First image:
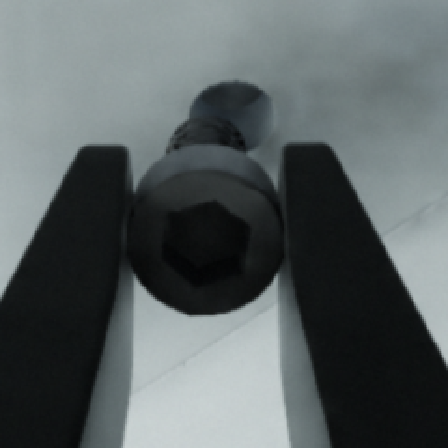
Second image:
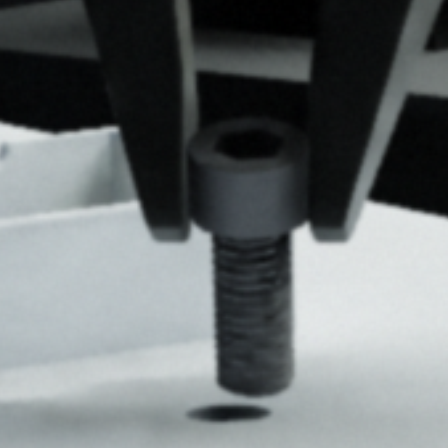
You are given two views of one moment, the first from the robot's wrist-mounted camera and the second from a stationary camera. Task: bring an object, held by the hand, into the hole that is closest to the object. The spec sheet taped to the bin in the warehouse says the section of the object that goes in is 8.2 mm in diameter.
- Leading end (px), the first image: (206, 152)
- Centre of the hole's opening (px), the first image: (232, 118)
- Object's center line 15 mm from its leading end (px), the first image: (206, 196)
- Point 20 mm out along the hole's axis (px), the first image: (240, 233)
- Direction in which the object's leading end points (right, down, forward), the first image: [0.00, -0.26, 0.97]
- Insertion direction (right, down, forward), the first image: [-0.01, -0.54, 0.84]
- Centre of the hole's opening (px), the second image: (227, 412)
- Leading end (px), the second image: (255, 380)
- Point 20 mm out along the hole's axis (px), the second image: (223, 225)
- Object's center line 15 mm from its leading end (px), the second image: (251, 255)
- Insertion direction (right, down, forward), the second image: [0.02, 0.98, 0.20]
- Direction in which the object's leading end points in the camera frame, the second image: [0.03, 0.87, 0.49]
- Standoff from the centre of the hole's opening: 0.0029 m
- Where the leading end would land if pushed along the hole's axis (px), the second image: (256, 408)
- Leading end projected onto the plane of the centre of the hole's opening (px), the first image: (206, 137)
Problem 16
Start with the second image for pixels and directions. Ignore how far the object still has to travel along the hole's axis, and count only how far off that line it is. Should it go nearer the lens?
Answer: Yes
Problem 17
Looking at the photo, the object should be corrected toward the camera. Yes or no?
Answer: Yes
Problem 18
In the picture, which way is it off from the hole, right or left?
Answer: right
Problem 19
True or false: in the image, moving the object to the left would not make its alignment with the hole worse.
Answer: True
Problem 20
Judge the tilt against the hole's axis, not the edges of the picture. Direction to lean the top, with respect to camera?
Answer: Away from the camera.
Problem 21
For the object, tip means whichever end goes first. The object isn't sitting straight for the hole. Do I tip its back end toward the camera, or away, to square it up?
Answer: Away
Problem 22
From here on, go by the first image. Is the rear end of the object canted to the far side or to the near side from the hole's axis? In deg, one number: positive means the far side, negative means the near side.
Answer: -18
